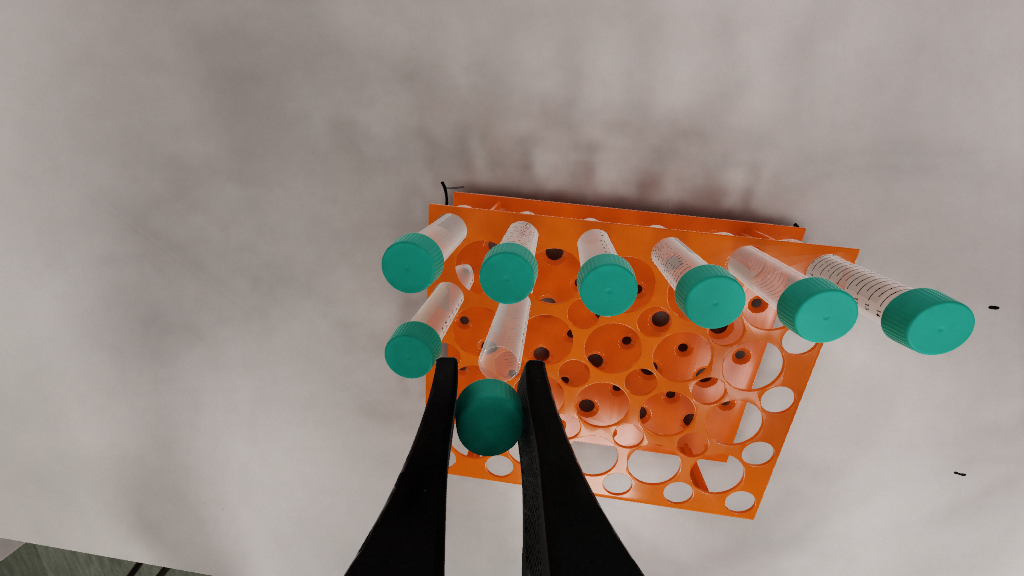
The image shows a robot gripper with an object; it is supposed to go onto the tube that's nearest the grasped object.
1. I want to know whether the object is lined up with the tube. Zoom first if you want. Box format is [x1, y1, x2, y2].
[420, 310, 560, 450]
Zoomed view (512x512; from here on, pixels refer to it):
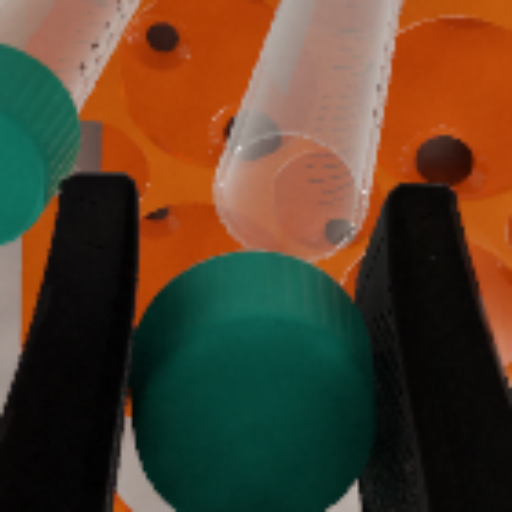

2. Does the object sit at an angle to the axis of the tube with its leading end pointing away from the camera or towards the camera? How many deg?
11° away

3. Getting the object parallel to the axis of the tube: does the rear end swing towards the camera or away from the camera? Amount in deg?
11° away

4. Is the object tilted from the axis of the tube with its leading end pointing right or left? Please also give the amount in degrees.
10° left

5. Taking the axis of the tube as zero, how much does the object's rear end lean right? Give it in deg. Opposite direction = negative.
+10

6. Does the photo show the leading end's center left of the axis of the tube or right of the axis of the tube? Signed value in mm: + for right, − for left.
+0.3
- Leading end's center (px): (250, 362)
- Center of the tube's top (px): (290, 195)
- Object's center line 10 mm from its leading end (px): (256, 421)
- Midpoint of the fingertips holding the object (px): (253, 217)
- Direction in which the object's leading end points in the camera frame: [-0.10, -0.19, 0.98]
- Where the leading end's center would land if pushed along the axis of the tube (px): (293, 197)
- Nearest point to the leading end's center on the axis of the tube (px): (247, 360)
